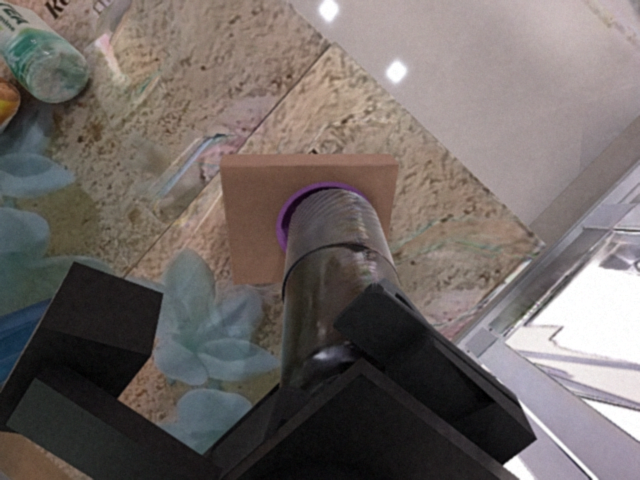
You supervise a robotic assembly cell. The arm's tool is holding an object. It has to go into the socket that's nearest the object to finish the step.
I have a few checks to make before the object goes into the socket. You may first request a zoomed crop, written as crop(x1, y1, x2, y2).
crop(210, 130, 530, 450)
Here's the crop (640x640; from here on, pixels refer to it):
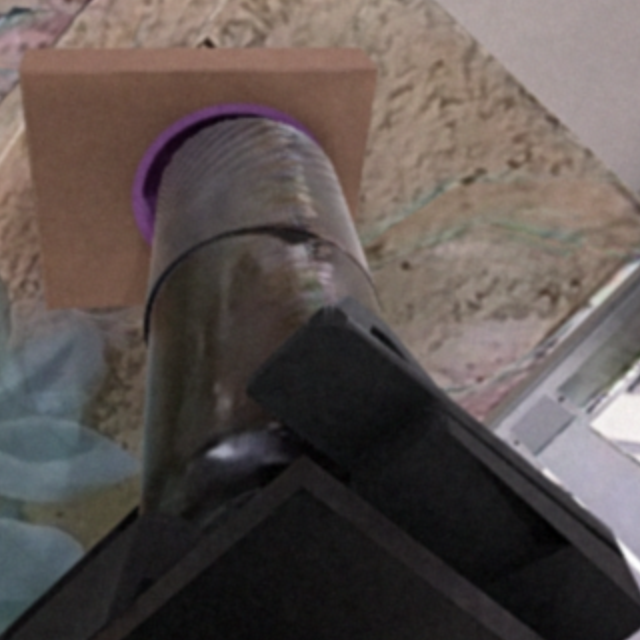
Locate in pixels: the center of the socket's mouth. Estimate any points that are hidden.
[232, 196]
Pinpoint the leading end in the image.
[248, 203]
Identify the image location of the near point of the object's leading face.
[226, 120]
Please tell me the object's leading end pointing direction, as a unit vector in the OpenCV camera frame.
[-0.02, -0.46, 0.89]
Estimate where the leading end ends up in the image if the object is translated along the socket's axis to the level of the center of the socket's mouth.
[246, 194]
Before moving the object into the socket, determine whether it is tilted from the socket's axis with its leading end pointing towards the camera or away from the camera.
away
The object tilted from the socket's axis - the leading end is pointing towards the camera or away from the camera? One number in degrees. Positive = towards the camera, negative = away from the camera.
-6
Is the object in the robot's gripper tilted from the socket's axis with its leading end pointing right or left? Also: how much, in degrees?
5 degrees right
